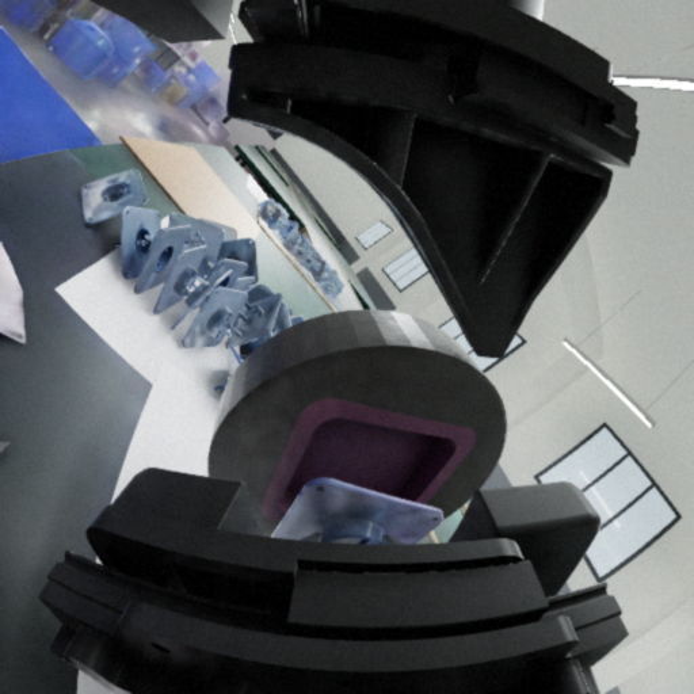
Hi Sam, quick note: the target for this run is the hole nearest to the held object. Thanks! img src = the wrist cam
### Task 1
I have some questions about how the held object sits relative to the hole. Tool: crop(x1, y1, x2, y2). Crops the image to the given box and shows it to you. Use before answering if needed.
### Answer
crop(140, 260, 520, 640)
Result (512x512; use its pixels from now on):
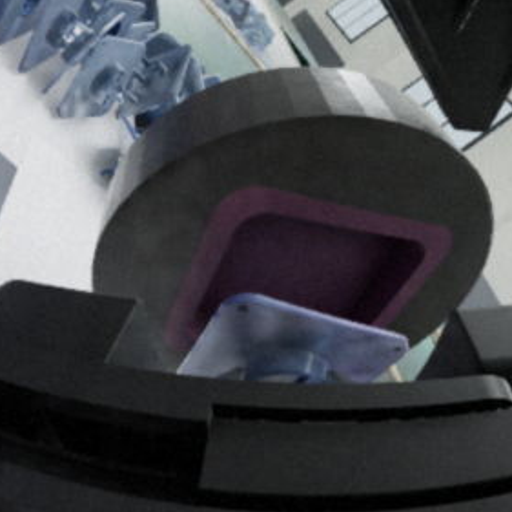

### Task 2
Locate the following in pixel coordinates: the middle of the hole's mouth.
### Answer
(304,299)

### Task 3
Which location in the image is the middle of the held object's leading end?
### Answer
(286,364)

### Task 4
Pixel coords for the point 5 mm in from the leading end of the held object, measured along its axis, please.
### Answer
(286,376)

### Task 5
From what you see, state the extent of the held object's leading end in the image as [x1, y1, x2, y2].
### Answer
[172, 284, 418, 414]

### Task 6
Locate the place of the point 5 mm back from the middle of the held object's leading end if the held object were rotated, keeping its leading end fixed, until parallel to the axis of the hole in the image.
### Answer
(289,376)

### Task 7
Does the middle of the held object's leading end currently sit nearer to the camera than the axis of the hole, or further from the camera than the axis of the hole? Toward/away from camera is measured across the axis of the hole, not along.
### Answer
further

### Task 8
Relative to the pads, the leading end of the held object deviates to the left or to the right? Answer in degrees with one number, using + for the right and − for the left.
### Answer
-1

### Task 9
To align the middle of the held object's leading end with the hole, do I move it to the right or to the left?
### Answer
right

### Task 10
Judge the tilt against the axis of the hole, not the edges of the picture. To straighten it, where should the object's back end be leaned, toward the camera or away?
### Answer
It should be leaned away from the camera.

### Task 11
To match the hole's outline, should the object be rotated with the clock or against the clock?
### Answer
against

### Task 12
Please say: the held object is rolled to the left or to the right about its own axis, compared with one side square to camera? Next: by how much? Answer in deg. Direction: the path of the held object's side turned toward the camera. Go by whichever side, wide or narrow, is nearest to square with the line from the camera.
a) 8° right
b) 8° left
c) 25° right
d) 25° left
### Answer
c

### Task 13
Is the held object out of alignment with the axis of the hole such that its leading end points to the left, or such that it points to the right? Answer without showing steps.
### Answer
right

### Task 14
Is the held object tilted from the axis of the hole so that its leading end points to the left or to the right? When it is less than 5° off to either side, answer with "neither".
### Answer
right
